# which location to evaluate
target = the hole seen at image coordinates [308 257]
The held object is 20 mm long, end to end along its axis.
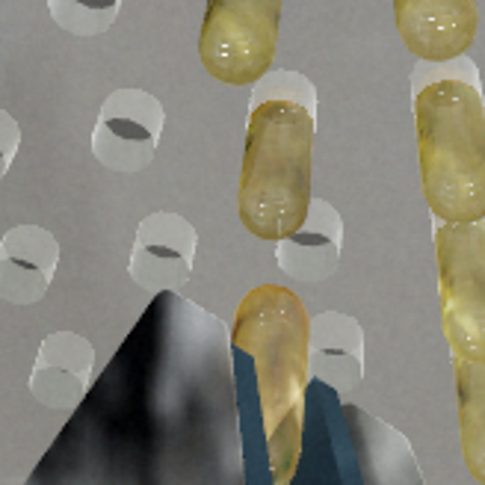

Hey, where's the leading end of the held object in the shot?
(273, 297)
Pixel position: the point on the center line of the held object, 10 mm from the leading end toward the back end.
(264, 388)
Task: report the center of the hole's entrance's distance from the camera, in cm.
11.3 cm
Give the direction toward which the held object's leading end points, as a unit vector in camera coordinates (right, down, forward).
[0.13, -0.41, 0.90]
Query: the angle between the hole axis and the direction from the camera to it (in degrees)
40
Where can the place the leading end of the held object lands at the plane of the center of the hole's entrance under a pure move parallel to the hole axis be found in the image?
(285, 172)
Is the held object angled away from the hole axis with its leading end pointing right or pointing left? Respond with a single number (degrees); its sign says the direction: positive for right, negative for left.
0
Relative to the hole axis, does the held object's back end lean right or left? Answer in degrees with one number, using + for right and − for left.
0
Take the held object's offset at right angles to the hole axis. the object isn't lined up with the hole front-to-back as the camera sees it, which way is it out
forward, toward the camera
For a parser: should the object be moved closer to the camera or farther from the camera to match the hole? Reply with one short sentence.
It should be moved farther from the camera.
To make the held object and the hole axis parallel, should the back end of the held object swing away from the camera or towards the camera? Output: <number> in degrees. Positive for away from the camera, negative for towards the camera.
3
